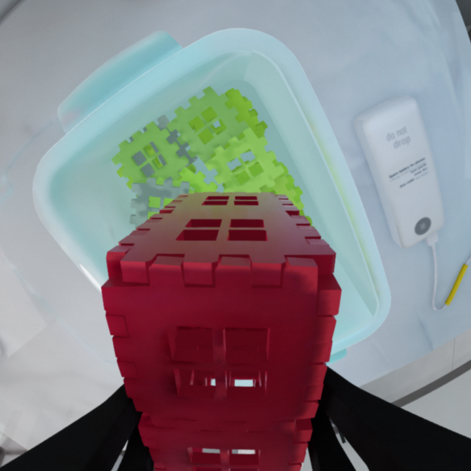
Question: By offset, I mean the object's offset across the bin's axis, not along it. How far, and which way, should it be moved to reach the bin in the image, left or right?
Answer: 1.5 mm left
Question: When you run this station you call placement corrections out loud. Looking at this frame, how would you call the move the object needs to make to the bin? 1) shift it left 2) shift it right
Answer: 1
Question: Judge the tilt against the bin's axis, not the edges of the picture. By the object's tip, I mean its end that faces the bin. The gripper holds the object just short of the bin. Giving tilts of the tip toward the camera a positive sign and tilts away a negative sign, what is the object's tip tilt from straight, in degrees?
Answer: -10°
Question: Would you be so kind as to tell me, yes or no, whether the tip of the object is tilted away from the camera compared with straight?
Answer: Yes
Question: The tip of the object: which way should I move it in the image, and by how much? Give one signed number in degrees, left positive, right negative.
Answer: 3°
